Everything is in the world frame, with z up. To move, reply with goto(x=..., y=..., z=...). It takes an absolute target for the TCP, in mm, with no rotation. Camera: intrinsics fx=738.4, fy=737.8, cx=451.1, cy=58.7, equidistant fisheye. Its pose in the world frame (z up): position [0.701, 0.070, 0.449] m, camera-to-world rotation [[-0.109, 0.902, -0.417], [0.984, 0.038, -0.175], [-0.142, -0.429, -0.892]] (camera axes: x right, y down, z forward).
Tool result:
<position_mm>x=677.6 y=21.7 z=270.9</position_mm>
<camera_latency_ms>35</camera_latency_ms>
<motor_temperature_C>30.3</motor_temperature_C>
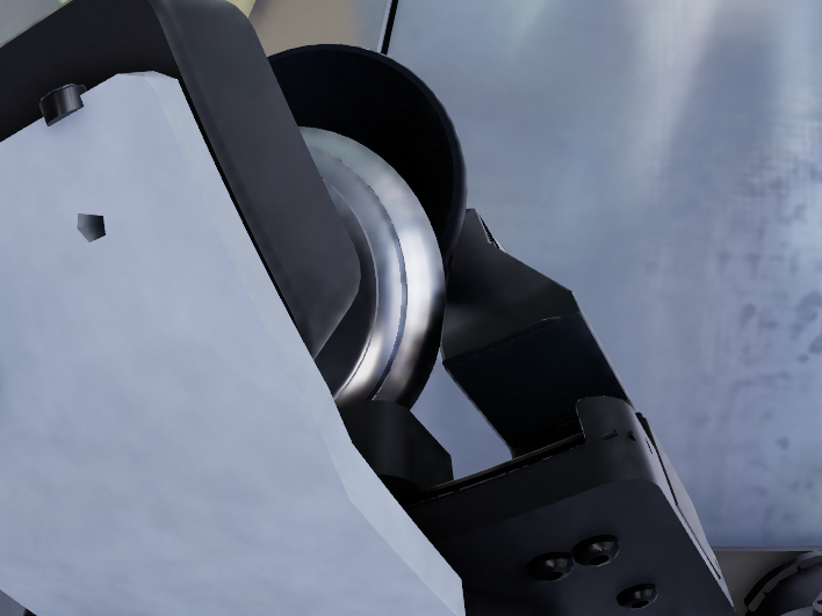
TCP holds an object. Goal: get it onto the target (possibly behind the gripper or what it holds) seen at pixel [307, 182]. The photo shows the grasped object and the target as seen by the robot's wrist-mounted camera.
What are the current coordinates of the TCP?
x=677.6 y=21.7 z=270.9
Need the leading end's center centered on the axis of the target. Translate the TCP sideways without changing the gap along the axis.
goto(x=653.7, y=20.9, z=270.9)
